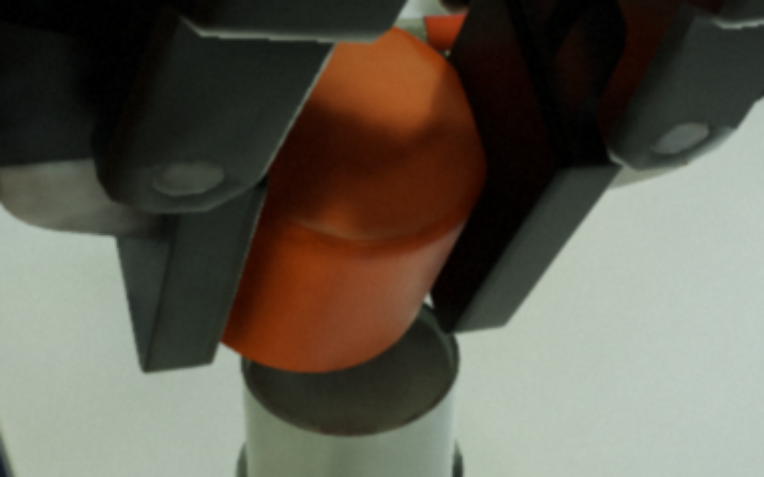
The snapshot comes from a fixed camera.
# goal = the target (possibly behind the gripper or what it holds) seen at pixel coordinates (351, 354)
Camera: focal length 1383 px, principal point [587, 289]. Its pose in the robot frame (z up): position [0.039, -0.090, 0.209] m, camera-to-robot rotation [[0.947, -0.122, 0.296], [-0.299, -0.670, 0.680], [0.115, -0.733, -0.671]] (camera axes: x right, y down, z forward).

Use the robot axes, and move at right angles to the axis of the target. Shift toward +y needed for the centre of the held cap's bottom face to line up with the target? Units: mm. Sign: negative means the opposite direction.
-4.7
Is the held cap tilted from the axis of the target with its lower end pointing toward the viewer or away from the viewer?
Away
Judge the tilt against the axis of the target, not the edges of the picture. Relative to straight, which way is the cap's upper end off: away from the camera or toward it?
Its upper end is off toward the camera.
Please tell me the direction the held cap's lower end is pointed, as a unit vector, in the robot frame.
[-0.15, 0.34, -0.93]
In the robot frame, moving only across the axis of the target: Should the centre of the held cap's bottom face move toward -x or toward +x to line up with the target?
+x
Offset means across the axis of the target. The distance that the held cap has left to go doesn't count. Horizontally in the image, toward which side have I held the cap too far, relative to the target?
The left.
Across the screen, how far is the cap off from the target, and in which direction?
5.2 mm to the left
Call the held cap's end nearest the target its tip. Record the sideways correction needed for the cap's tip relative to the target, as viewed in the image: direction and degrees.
Right, 11.6°
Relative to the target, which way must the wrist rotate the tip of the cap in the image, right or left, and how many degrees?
Right, 11.6 degrees
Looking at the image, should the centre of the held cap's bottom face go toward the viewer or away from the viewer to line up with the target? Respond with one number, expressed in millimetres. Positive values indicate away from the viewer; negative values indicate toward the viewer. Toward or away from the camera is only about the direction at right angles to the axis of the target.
-4.0
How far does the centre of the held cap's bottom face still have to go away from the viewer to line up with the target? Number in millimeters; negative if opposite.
-4.0
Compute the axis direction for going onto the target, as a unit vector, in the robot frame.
[0.00, 0.00, -1.00]
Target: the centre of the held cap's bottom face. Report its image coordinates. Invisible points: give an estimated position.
[301, 256]
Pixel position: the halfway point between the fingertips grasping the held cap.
[309, 262]
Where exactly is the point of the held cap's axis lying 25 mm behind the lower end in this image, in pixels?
[351, 123]
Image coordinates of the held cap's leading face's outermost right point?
[426, 267]
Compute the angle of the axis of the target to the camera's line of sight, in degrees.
44.5°
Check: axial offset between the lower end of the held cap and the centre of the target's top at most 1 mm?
No
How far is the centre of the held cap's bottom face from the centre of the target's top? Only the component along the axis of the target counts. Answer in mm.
11.1 mm
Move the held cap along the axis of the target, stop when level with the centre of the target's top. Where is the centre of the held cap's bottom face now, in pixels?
[303, 330]
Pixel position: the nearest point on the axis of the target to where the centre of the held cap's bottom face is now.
[351, 280]
